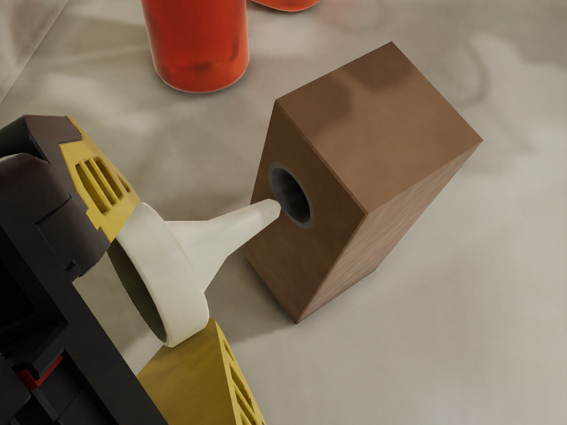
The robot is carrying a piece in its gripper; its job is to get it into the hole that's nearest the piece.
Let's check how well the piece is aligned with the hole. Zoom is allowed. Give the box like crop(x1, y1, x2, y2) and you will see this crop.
crop(50, 100, 330, 380)
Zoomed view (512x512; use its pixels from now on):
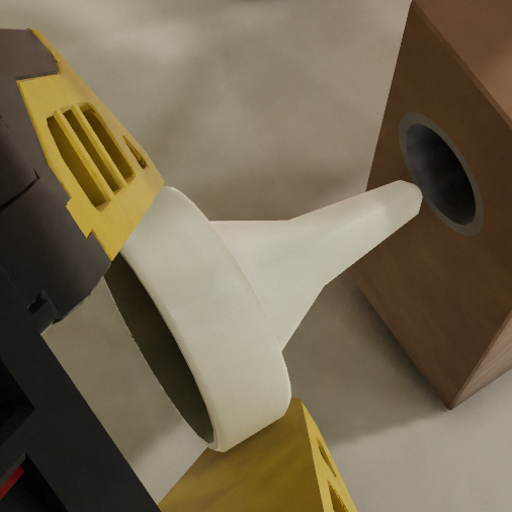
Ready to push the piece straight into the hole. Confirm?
Not yet. Move the piece 3.9 mm nearer to the camera. Then push it straight in.
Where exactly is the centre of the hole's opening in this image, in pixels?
[439, 174]
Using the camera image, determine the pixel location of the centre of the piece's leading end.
[417, 192]
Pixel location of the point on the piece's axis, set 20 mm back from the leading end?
[316, 247]
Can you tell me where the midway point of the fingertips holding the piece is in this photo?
[198, 306]
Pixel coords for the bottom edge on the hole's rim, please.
[468, 224]
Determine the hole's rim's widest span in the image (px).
114
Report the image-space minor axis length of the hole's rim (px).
45
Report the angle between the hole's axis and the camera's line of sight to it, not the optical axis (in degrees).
67
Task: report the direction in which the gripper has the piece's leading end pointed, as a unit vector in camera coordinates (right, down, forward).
[0.80, -0.45, 0.40]
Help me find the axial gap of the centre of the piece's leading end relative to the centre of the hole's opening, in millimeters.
3.5
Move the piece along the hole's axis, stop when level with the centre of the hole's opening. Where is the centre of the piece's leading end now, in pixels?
[433, 182]
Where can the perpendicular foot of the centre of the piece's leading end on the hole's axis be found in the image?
[423, 184]
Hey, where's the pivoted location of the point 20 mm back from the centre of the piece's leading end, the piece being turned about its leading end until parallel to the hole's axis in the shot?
[317, 250]
